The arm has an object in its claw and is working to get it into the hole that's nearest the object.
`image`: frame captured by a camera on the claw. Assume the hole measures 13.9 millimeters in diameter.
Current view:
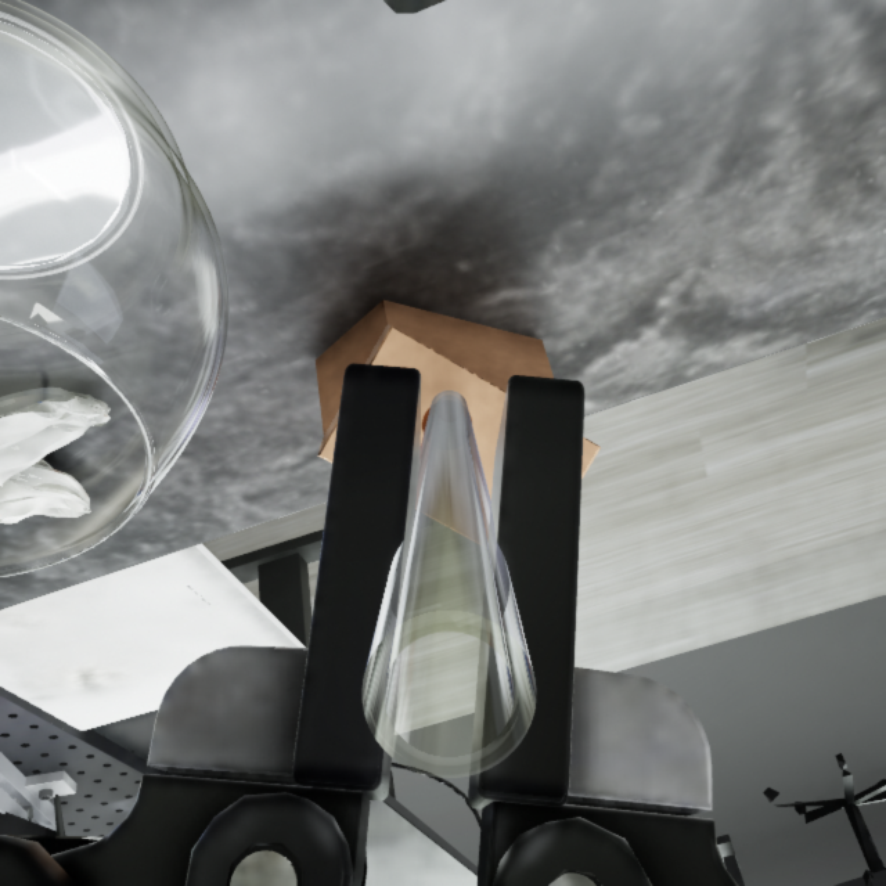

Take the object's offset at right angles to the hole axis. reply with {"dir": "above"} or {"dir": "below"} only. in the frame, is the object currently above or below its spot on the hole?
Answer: {"dir": "above"}
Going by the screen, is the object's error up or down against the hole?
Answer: The error is up on the screen.
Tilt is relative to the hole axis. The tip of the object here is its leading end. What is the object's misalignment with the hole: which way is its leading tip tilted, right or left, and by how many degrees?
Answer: Right, 5 degrees
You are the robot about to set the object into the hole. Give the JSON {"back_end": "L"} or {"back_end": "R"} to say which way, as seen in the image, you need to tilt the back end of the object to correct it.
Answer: {"back_end": "R"}
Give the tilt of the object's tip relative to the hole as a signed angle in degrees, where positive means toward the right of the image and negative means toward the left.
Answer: +5°
